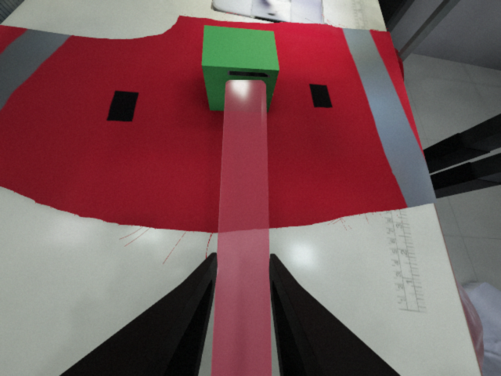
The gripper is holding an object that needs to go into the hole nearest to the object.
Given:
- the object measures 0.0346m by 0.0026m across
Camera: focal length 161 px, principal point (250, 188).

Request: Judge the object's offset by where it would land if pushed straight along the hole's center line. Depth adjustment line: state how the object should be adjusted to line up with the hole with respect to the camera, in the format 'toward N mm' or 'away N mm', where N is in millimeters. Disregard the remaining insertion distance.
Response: away 4.2 mm
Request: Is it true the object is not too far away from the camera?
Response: Yes
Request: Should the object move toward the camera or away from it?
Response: away
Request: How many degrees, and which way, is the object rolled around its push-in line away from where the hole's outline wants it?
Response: 6° counterclockwise.
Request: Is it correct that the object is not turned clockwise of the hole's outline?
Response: Yes
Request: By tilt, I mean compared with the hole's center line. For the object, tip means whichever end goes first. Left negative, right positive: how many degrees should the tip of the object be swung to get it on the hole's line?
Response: -3°
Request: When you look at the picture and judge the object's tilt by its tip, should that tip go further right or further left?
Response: The tip should go further left.
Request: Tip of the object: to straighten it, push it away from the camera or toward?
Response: Away
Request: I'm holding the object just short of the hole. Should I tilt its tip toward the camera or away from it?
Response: Away from the camera.
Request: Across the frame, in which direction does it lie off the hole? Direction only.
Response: left
